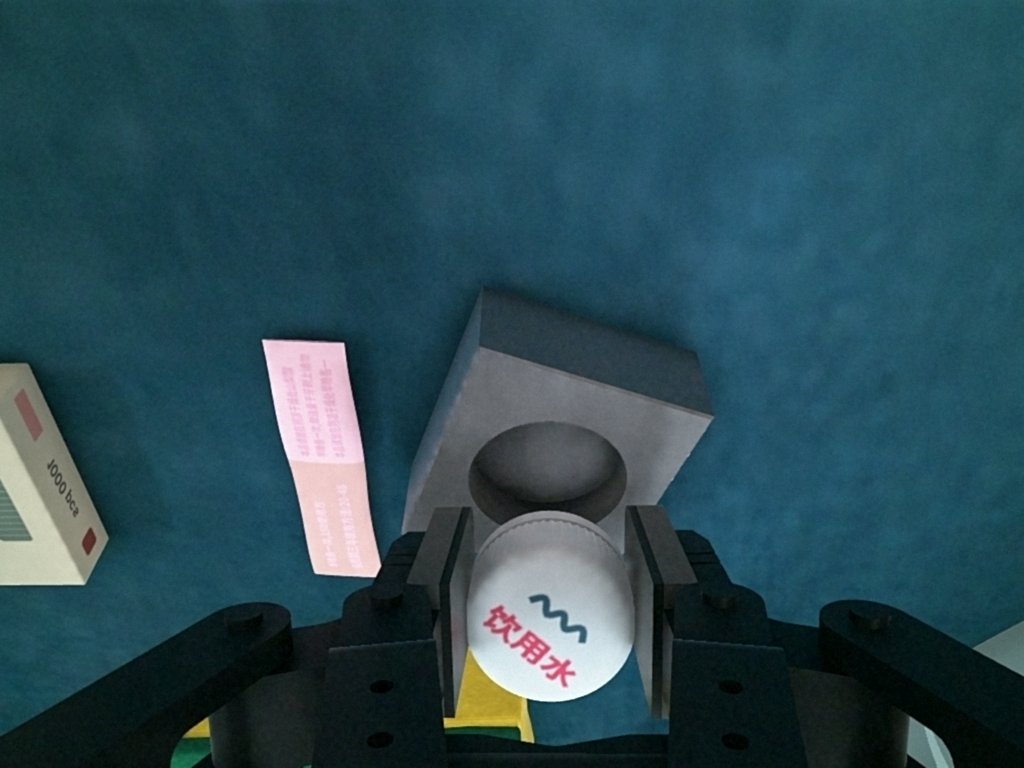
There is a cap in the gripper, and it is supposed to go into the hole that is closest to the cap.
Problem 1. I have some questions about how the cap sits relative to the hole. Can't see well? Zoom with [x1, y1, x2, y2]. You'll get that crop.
[380, 350, 740, 710]
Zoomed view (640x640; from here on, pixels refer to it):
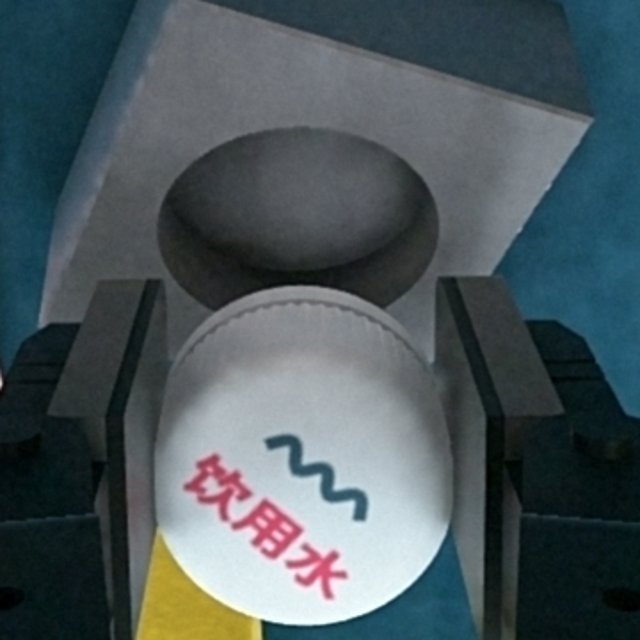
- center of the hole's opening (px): [297, 234]
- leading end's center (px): [301, 418]
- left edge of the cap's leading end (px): [161, 421]
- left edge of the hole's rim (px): [157, 239]
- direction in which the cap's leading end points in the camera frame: [0.04, -0.21, 0.98]
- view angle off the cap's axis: 26 deg
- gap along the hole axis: 18.0 mm
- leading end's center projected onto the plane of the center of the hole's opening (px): [297, 297]
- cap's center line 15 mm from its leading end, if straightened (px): [305, 537]
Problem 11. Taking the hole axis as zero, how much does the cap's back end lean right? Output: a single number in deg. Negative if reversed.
0
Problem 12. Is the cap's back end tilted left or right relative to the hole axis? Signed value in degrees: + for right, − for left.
0
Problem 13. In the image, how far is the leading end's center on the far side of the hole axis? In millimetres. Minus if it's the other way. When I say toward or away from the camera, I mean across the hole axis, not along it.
10.3
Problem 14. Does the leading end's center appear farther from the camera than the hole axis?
yes
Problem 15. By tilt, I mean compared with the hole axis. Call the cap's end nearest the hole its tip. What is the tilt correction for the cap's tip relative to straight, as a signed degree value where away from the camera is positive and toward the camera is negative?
-26°
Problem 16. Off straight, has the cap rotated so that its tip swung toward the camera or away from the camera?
Away from the camera
